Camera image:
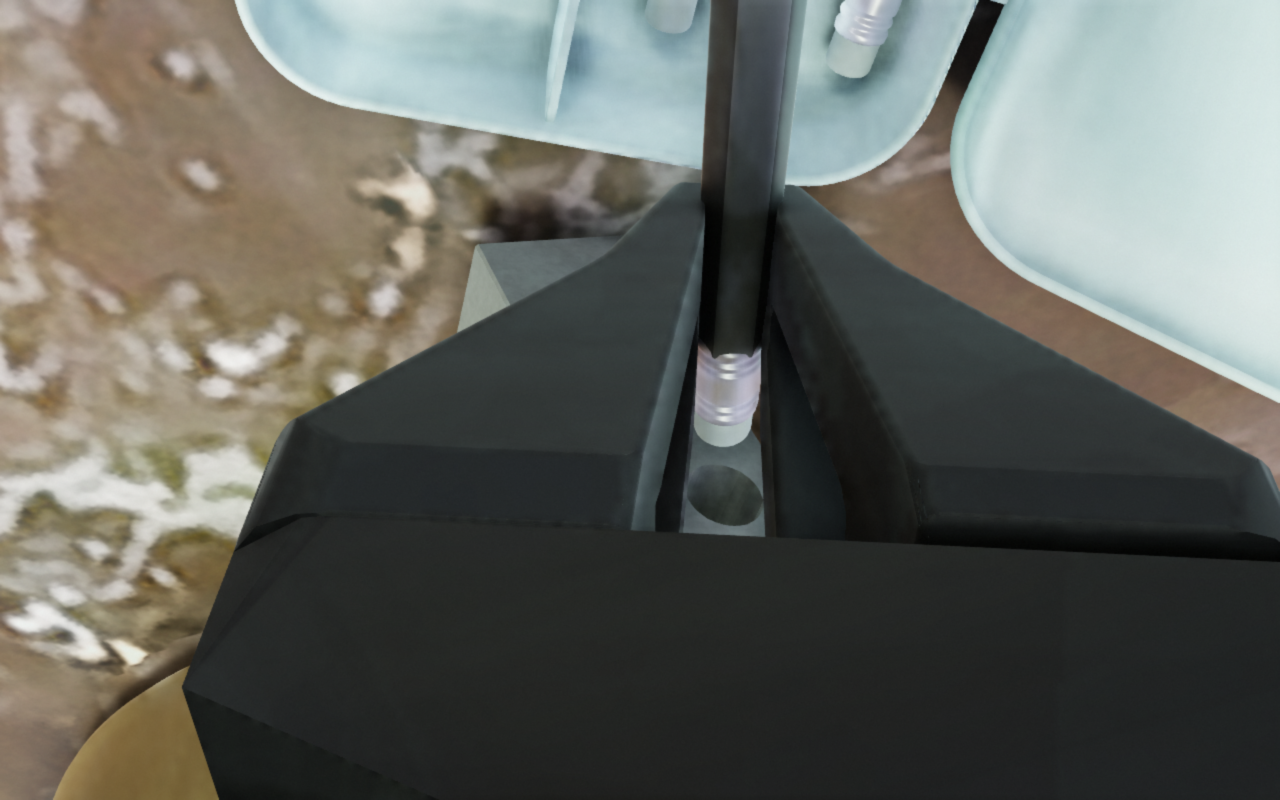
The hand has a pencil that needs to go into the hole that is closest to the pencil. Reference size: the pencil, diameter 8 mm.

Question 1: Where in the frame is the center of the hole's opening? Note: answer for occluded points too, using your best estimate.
[724, 494]
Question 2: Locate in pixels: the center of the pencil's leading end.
[721, 426]
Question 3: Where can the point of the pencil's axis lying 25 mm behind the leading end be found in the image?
[733, 289]
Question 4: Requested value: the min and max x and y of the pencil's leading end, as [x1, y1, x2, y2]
[693, 403, 750, 450]
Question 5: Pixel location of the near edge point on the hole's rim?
[713, 521]
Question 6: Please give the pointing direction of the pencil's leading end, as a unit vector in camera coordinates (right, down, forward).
[0.00, 0.59, 0.81]
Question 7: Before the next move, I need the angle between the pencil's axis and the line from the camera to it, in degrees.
35.3°
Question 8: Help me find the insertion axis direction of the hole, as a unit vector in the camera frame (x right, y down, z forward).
[-0.25, 0.71, 0.66]
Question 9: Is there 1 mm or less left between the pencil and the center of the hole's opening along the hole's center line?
no
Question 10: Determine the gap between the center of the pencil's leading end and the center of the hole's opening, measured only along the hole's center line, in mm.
12.8 mm
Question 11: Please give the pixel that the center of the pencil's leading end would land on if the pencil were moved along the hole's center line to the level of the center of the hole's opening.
[692, 496]
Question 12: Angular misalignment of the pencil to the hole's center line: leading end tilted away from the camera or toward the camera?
away
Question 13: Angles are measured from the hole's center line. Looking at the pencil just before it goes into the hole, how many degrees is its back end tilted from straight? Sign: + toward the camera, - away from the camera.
+15.4°
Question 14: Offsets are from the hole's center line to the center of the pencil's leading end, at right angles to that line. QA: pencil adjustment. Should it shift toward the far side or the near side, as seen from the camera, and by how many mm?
Far side, 2.7 mm
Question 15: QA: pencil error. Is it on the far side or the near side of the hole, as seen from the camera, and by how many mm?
Near side, 2.7 mm
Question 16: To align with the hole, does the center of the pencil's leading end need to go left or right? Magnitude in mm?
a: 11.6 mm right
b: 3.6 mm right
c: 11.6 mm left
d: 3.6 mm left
b
